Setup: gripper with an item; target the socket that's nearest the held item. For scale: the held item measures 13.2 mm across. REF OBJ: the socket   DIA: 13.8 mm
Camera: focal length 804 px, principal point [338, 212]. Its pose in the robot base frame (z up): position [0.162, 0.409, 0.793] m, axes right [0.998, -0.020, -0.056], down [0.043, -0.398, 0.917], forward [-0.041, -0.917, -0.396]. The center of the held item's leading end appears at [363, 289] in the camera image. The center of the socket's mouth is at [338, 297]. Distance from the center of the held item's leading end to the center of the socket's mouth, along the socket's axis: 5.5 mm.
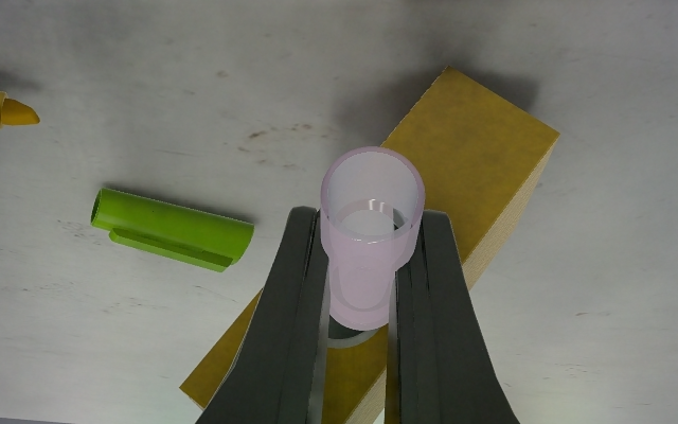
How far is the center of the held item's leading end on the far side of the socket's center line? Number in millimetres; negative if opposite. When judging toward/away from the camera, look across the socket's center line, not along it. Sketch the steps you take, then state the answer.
Leading end at [363, 289], socket at [338, 297]
Gap along the axis ≈ 5.5 mm
Pushed straight in, it lands at [362, 300]
Its miss has a component of 2.6 px to the near side
Scale that way ≈ 5.89 px/mm
Offset = 2.6 / 5.89 = 0.4 mm
So: -0.4
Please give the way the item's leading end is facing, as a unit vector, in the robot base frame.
[-0.02, -1.00, -0.04]
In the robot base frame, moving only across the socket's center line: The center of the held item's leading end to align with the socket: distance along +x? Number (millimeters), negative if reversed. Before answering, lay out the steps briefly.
Move right ≈ -3.9 mm, along [1.00, 0.00, -0.07]
Move to the far side ≈ 0.4 mm, along [-0.07, 0.00, -1.00]
x: -3.9 × 1.0 + 0.4 × -0.07 = -3.9 mm
So: -3.9
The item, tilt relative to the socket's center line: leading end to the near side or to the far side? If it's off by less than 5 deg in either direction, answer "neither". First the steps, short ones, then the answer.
If it were straight, the item would be seen about 18° from end-on
It's seen about 16° from end-on
Its back end leans 18 - 16 = 2° to the near side, so its leading end points to the far side
So: neither
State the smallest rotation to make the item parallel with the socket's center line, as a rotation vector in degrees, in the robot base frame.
[-2, 0, 1]
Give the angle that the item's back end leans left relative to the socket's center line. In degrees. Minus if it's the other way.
-1
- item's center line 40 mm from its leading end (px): [372, 192]
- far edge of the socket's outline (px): [338, 258]
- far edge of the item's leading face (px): [362, 249]
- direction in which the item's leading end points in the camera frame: [0.00, 0.36, 0.93]
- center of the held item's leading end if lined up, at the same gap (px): [338, 287]
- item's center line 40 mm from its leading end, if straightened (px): [365, 178]
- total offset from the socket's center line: 3.9 mm
